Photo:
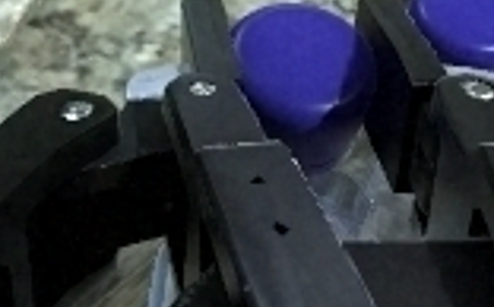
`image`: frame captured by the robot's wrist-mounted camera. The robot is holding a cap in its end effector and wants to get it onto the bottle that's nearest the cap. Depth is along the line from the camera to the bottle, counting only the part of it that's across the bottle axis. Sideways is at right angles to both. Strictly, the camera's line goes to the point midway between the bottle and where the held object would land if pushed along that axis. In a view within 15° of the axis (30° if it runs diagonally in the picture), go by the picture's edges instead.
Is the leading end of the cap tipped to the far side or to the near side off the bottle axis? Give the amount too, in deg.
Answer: 3.4° to the far side

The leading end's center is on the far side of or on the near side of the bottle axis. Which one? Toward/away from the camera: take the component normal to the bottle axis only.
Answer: far side

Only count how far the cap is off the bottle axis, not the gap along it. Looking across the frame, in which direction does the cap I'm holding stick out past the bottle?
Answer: To the left.

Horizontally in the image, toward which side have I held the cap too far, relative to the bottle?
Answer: The left.

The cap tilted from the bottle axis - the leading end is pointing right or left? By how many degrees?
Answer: 0.8° left

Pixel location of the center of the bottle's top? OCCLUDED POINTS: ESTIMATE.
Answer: (322,207)

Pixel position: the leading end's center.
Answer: (283,117)

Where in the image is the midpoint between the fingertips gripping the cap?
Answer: (283,46)

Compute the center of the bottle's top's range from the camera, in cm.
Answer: 17.6 cm

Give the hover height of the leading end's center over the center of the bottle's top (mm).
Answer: 11.9

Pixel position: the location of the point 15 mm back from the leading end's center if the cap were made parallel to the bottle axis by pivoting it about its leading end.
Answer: (296,67)

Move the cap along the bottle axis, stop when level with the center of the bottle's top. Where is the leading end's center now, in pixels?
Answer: (273,153)
